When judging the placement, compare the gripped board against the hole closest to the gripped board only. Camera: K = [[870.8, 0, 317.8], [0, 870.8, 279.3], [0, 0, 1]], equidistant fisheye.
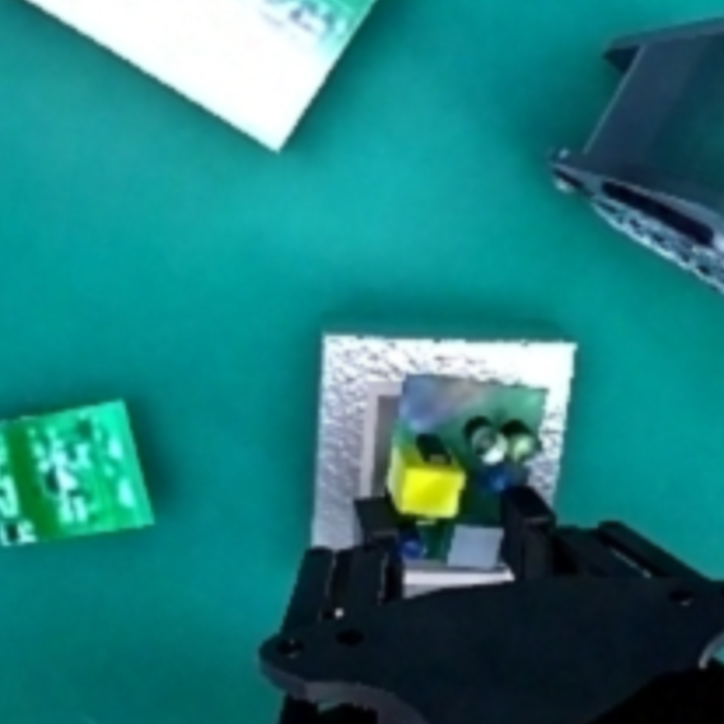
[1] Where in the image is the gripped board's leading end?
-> (459, 473)
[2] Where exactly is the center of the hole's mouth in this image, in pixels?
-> (445, 489)
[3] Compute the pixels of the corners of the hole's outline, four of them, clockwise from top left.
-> (378, 395), (529, 400), (506, 573), (364, 570)
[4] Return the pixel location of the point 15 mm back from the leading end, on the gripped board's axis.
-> (473, 497)
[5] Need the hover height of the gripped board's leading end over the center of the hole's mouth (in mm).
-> 14.3 mm
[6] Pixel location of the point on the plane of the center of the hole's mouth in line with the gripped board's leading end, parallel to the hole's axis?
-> (451, 450)
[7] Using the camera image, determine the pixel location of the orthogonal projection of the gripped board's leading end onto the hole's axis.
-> (452, 513)
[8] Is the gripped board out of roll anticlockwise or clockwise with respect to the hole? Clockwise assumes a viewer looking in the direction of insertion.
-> Clockwise
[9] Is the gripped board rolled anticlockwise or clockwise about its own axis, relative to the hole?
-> Clockwise
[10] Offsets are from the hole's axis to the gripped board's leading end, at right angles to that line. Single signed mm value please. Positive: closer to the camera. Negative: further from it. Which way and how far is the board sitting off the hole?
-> 10.3
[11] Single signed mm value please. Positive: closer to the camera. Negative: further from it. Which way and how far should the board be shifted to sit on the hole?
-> -10.3
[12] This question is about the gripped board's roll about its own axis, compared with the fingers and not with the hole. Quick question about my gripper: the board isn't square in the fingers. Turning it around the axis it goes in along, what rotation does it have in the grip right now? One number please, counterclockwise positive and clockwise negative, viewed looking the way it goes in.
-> -10°
